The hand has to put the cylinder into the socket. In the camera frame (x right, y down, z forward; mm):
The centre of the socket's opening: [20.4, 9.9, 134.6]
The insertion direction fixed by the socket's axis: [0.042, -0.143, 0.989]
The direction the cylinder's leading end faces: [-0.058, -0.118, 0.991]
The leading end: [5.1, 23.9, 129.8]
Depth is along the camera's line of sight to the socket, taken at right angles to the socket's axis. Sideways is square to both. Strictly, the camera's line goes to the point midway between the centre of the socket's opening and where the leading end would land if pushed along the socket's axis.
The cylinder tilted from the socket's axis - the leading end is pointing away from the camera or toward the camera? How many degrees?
0 degrees
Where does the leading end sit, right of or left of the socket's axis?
left
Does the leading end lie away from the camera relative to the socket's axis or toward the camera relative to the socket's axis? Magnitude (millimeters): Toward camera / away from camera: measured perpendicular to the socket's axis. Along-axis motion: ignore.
10 mm away
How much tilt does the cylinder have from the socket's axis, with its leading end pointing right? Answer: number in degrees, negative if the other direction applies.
-6
